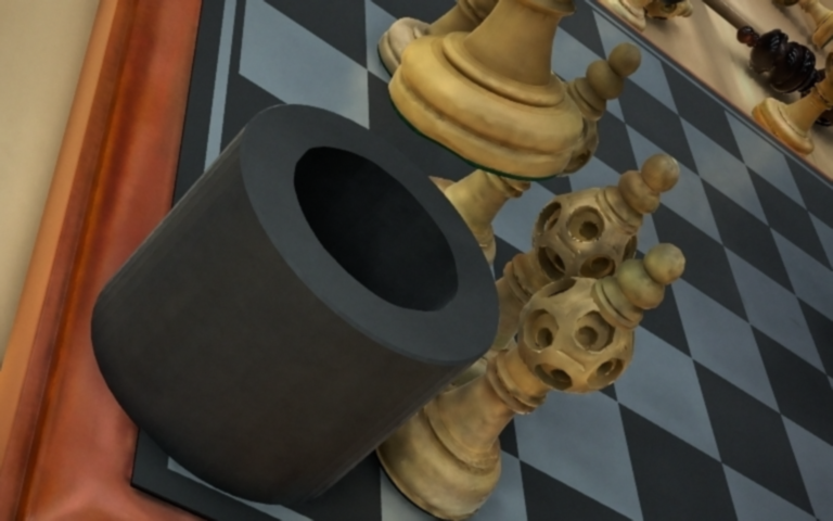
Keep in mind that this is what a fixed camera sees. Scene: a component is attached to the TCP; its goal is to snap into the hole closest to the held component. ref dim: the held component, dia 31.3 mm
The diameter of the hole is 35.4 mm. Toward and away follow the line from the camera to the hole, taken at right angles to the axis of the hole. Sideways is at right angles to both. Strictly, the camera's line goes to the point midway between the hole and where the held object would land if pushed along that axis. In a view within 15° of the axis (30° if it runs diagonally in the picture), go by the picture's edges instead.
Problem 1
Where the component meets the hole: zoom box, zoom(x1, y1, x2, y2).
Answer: zoom(170, 0, 600, 430)
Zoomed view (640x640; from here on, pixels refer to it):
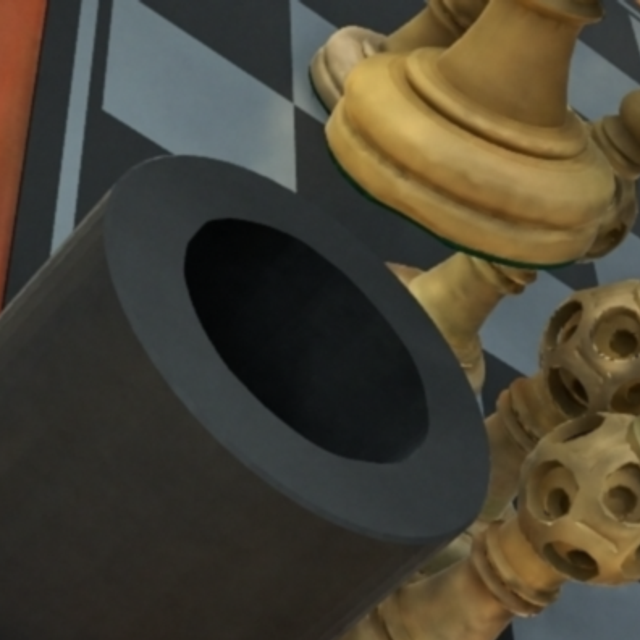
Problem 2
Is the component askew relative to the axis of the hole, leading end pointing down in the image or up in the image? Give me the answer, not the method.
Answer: Down
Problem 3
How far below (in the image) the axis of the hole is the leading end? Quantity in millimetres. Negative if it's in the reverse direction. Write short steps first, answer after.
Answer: Leading end at [456, 192], hole at [310, 338]
Gap along the axis ≈ 24.9 mm
Pushed straight in, it lands at [311, 335]
Its miss has a component of 1.1 px up in the image
Scale that way ≈ 8.83 px/mm
Offset = 1.1 / 8.83 = 0.1 mm
=> -0.1
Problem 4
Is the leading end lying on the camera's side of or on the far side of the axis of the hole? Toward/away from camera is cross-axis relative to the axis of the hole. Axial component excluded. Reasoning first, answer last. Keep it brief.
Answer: Leading end at [456, 192], hole at [310, 338]
Gap along the axis ≈ 24.9 mm
Pushed straight in, it lands at [311, 335]
Its miss has a component of 3.0 px away from the camera
Scale that way ≈ 4.25 px/mm
Offset = 3.0 / 4.25 = 0.7 mm
=> Far side
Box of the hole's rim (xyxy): [185, 218, 428, 463]
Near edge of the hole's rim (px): [252, 395]
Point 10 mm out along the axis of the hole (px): [366, 282]
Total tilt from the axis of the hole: 19°
